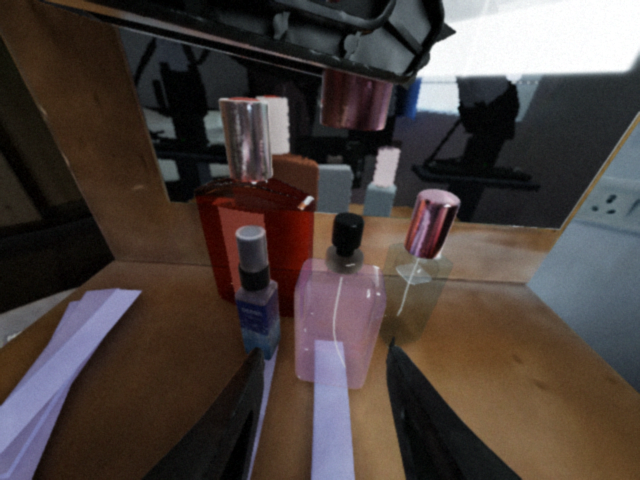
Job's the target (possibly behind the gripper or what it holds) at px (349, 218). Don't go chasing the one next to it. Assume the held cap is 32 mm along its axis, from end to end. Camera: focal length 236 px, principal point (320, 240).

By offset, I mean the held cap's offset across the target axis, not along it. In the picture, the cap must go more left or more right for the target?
More right
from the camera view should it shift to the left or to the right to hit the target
to the right
